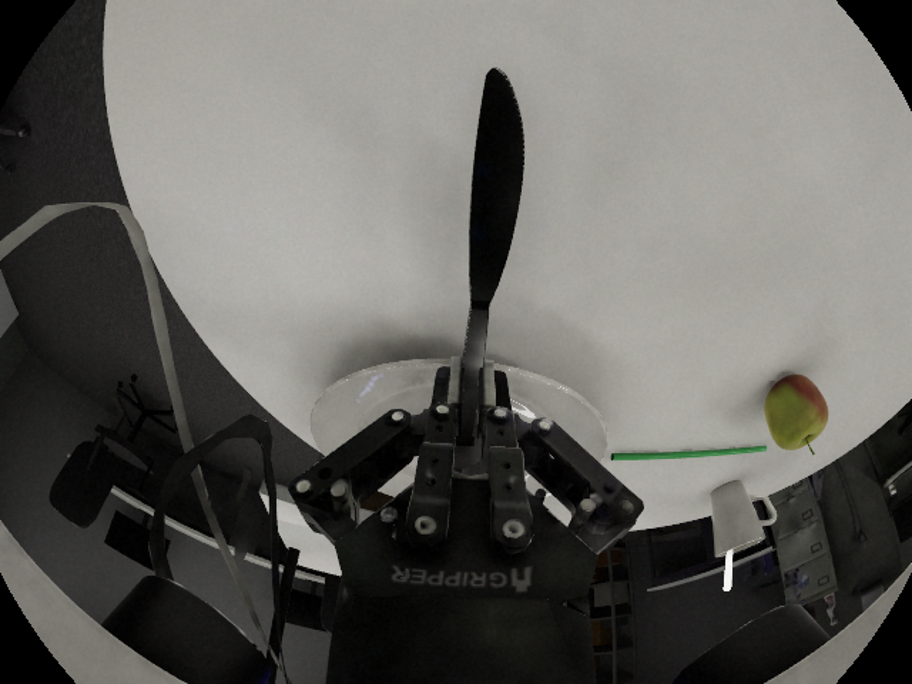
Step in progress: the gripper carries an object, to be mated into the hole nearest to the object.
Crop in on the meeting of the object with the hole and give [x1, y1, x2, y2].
[390, 370, 540, 520]
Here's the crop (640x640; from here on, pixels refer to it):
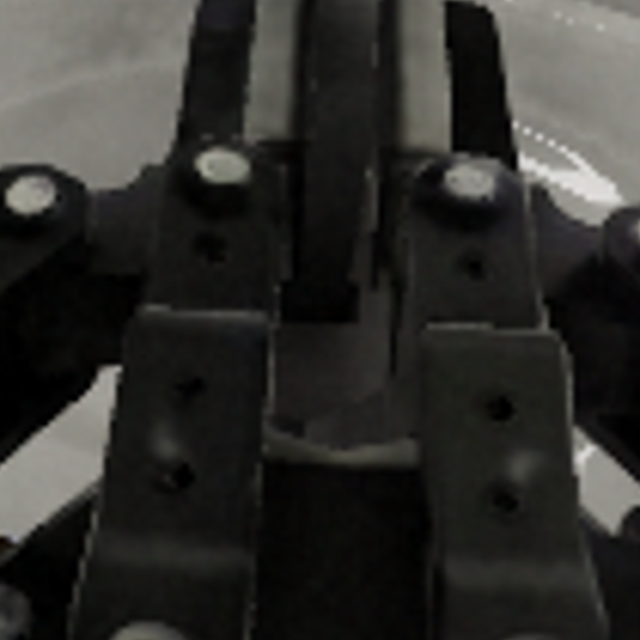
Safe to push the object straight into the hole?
Yes. It's lined up and straight, so push it straight in.
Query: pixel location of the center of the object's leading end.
[307, 297]
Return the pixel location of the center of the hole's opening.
[306, 300]
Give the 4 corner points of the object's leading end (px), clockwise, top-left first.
[271, 287], [343, 290], [343, 307], [271, 304]
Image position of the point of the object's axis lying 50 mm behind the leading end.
[333, 103]
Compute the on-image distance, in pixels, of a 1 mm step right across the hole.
6.4
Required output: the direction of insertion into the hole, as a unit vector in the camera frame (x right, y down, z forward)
[-0.07, 0.71, 0.70]
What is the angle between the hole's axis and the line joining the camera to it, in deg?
29.4°
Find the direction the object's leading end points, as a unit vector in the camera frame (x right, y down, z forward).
[-0.05, 0.71, 0.70]
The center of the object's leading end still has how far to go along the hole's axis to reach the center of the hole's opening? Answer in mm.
2 mm
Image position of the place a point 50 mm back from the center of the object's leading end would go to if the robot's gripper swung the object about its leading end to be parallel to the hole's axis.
[339, 107]
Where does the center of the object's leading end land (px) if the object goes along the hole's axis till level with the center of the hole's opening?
[306, 304]
